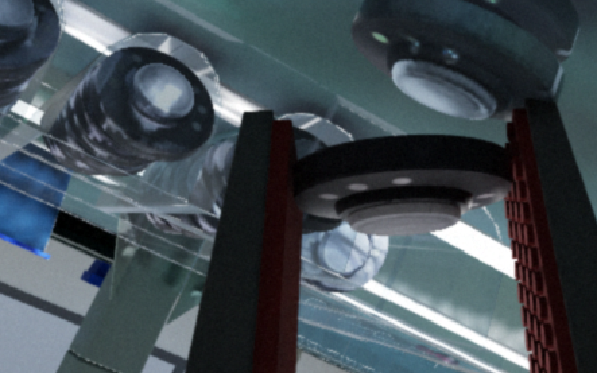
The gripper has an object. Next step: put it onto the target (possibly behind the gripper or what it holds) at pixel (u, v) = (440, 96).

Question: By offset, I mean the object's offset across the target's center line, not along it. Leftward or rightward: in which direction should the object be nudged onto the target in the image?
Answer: Rightward
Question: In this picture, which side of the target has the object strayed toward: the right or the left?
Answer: It has strayed toward the left.
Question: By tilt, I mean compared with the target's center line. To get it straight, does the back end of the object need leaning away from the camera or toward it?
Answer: Away from the camera
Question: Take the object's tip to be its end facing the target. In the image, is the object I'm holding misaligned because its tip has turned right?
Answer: No
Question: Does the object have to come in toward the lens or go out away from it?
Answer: in
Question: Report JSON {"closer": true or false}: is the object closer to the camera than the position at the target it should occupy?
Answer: {"closer": false}
